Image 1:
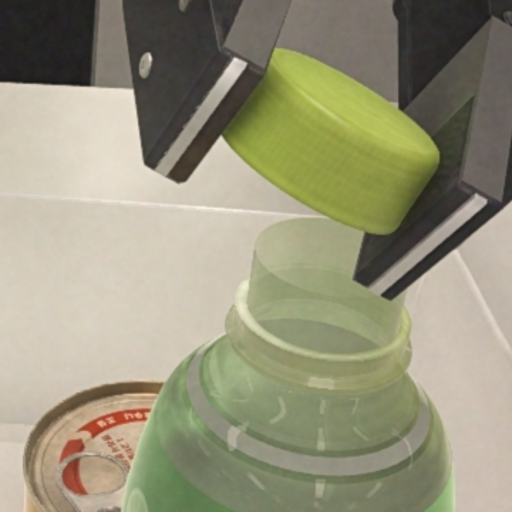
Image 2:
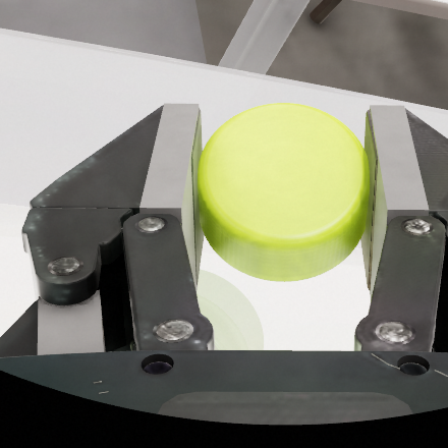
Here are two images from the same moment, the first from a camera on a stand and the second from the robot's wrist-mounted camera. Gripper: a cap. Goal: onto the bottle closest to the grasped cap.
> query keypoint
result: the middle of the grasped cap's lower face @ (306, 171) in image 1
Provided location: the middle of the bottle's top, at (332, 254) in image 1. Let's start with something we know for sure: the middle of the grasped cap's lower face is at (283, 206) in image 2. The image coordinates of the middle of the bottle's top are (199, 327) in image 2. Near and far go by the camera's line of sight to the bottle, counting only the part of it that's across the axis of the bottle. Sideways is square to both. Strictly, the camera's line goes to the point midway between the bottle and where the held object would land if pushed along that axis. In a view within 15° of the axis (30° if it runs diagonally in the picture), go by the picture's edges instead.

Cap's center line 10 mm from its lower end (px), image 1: (345, 113)
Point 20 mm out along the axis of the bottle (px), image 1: (353, 144)
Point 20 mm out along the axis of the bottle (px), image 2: (240, 270)
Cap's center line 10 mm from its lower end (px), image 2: (284, 176)
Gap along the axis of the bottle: 21.4 mm
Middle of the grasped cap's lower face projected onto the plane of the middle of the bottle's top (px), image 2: (238, 270)
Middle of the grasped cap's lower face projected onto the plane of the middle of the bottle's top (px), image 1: (285, 295)
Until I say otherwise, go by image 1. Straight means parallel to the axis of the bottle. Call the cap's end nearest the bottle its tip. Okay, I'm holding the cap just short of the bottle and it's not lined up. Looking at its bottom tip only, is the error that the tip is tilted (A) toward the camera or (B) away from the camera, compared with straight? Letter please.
A
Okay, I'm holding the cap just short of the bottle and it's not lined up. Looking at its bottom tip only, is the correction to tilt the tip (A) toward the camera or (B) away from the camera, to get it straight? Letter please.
B
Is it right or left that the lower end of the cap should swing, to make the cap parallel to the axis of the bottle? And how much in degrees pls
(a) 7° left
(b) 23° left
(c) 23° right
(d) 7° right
c
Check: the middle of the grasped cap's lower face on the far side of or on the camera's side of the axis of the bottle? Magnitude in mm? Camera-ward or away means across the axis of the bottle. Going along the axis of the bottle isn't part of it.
15.2 mm to the camera's side
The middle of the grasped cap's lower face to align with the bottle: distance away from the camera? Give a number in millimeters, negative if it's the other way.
15.2
